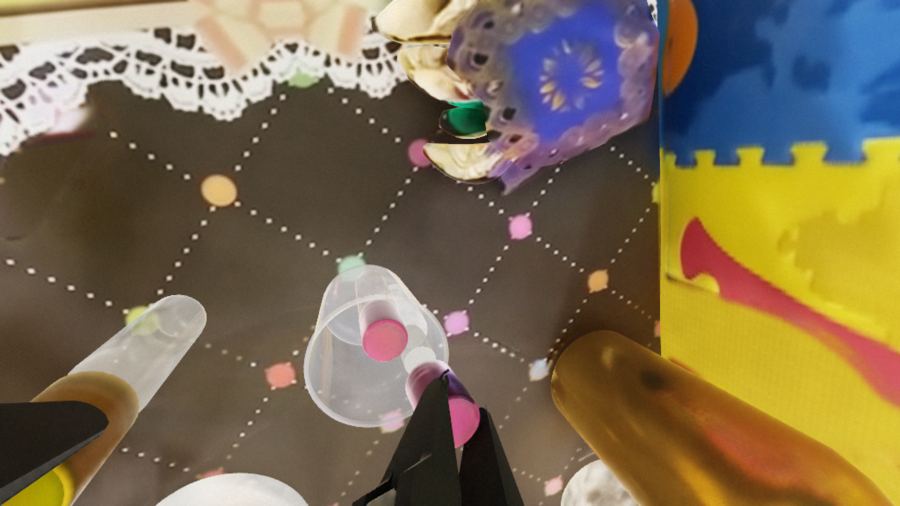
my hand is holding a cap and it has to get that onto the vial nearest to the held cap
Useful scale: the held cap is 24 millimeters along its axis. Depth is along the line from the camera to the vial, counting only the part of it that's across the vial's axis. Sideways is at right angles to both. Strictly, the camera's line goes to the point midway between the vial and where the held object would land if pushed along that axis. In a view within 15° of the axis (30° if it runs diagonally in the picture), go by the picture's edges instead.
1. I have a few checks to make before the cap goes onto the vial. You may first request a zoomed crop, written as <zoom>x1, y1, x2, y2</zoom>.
<zoom>370, 310, 510, 450</zoom>
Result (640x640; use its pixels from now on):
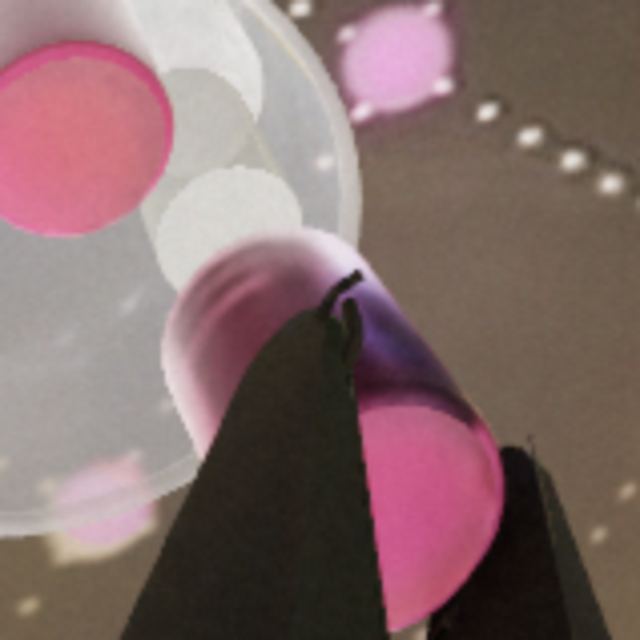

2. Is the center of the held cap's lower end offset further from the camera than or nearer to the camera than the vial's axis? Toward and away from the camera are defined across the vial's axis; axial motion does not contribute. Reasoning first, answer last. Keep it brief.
Leading end at (274, 335), vial at (230, 236)
Gap along the axis ≈ 18.8 mm
Pushed straight on, it lands at (222, 214)
Its miss has a component of 22.6 px nearer to the camera
Scale that way ≈ 10.6 px/mm
Offset = 22.6 / 10.6 = 2.1 mm
Final answer: Nearer

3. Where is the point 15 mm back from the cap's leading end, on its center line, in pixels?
(339, 444)

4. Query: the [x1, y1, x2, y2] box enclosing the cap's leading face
[162, 225, 382, 442]

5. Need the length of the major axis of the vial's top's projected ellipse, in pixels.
152 px

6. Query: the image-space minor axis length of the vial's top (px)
131 px

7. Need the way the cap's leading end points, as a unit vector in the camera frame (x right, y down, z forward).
[-0.33, -0.16, 0.93]
